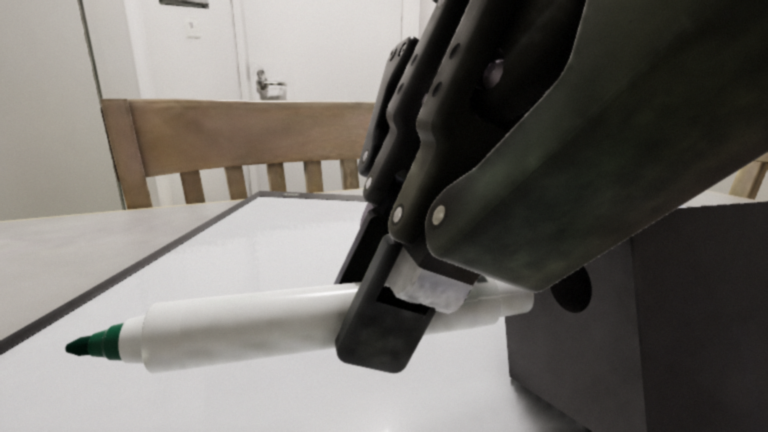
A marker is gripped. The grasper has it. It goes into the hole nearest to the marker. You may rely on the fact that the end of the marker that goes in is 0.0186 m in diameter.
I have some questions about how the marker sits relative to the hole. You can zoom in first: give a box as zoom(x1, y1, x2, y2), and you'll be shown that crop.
zoom(460, 210, 620, 370)
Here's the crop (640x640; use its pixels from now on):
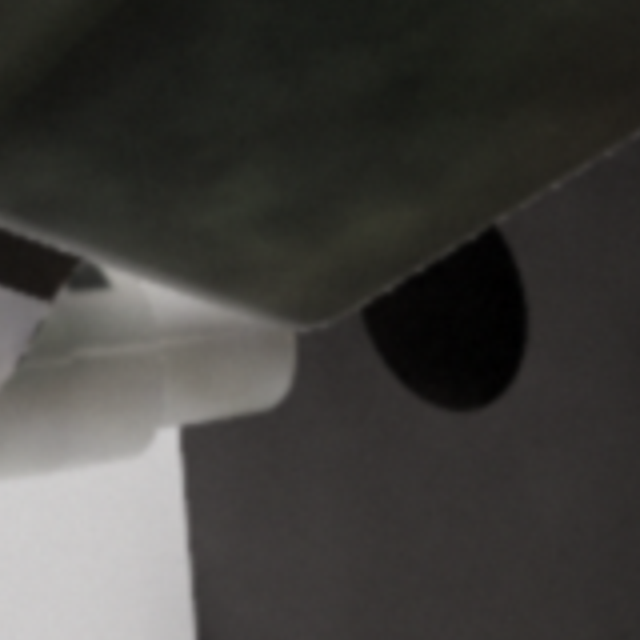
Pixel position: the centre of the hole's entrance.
[433, 293]
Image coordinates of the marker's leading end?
[253, 332]
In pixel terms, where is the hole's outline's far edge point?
[358, 303]
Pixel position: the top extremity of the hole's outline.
[405, 179]
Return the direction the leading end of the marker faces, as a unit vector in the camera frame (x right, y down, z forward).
[0.97, -0.05, 0.24]
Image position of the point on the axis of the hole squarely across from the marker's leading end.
[260, 316]
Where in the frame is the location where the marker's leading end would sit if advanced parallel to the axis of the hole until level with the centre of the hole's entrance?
[425, 308]
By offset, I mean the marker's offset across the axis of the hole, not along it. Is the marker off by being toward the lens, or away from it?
Away from the lens, 1.5 mm.
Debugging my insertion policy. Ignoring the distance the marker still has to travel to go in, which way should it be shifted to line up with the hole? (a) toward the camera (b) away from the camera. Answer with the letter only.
a
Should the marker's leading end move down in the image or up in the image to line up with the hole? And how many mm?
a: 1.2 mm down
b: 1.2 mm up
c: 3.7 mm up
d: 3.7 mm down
b
